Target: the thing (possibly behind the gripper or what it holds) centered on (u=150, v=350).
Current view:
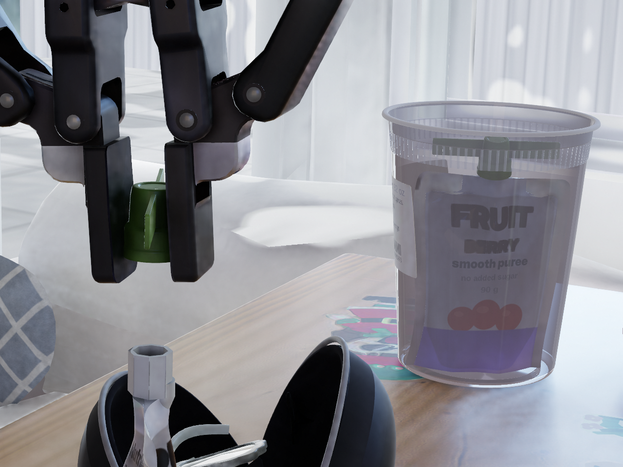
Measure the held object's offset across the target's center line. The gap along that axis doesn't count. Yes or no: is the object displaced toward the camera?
Yes
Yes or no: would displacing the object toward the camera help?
No
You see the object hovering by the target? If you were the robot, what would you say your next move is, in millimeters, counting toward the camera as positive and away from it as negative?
-2.9 mm
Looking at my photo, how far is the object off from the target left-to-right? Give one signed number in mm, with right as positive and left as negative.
+0.8 mm
